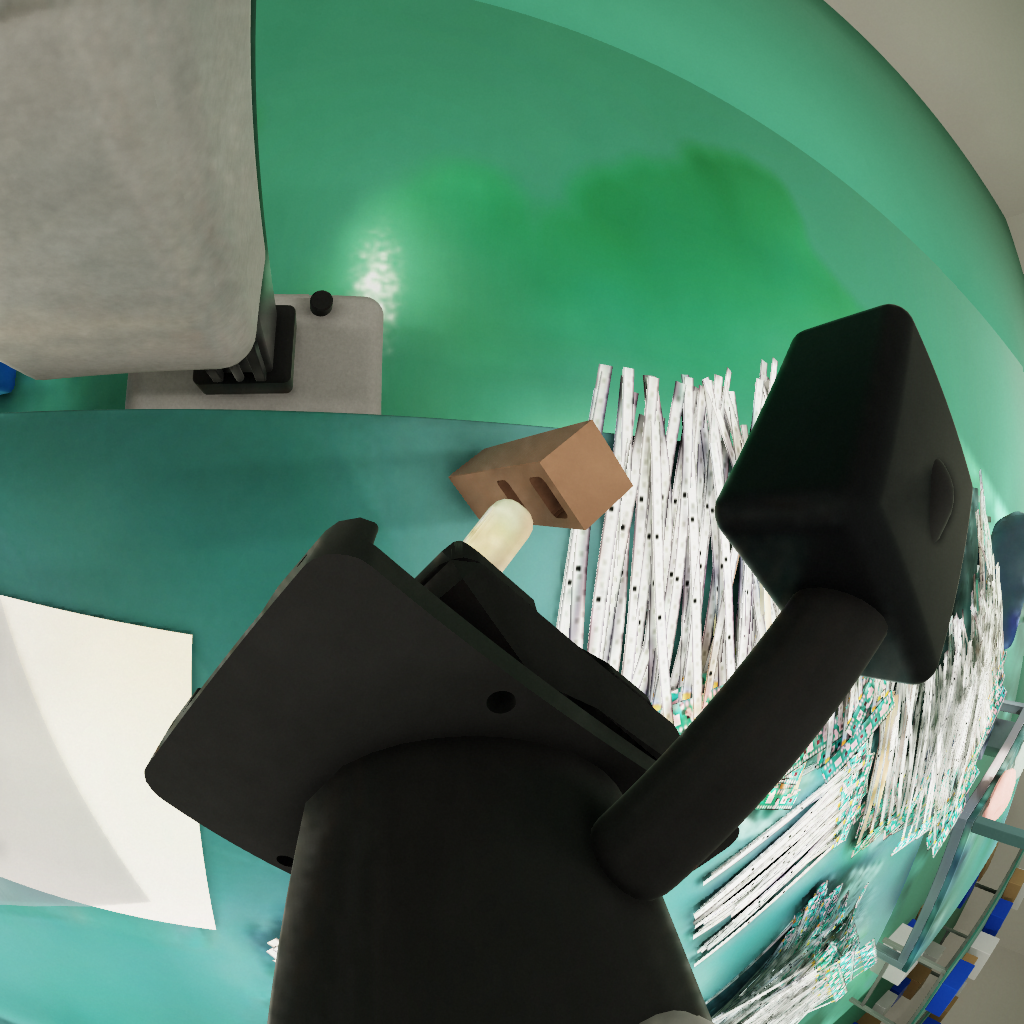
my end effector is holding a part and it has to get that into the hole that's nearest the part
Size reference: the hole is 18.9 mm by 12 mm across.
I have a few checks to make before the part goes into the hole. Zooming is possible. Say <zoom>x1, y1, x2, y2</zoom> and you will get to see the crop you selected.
<zoom>450, 450, 590, 590</zoom>
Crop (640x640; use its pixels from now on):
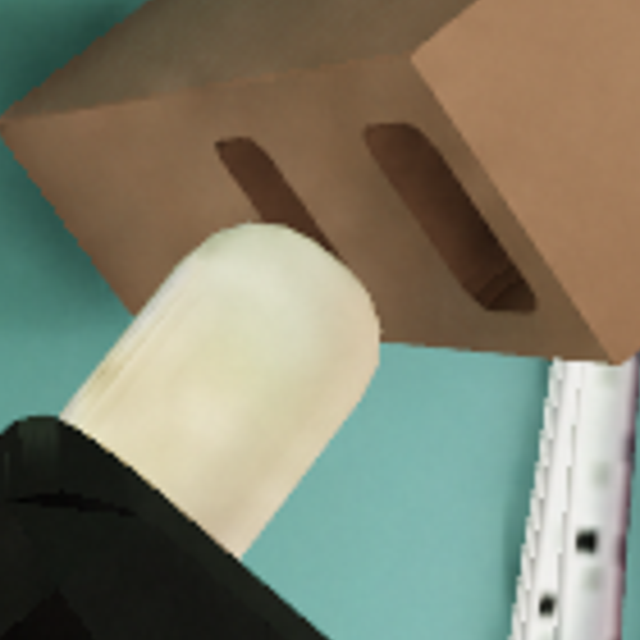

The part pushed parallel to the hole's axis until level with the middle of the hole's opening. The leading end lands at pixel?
[431, 171]

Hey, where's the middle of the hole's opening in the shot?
[449, 219]

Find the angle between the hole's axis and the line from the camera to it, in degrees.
68.6°

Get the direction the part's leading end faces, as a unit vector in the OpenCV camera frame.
[0.60, -0.76, 0.24]

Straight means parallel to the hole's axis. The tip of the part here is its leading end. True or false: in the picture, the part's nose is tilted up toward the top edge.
True

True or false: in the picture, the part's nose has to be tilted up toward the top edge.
False

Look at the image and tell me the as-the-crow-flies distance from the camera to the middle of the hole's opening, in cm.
18.4 cm

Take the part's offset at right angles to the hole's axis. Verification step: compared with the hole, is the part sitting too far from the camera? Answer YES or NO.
NO

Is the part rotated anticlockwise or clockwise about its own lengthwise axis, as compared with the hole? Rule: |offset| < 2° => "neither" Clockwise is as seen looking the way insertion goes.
anticlockwise

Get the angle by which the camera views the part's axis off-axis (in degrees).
75.0°

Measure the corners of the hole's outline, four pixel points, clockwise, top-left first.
[351, 126], [417, 120], [549, 315], [477, 310]

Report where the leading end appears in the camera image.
[324, 261]

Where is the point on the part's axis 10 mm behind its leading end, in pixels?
[245, 362]
